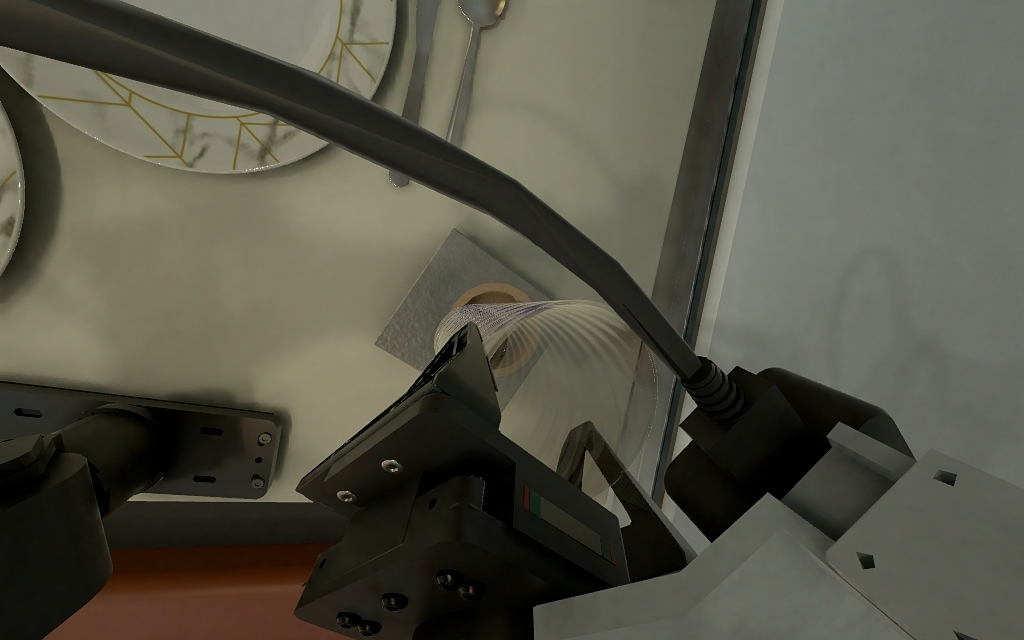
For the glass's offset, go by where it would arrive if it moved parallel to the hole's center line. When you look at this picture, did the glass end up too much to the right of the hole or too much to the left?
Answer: left
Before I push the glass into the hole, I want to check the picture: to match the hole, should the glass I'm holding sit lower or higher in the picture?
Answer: higher
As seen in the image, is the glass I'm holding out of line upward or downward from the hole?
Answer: downward
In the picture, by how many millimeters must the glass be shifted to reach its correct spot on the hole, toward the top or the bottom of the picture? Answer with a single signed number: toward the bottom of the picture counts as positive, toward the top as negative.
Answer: -6.0 mm
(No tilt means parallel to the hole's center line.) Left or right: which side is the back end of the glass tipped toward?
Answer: Right
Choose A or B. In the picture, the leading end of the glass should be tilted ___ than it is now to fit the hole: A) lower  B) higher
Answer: B
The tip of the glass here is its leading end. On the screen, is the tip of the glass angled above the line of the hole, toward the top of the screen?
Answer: No
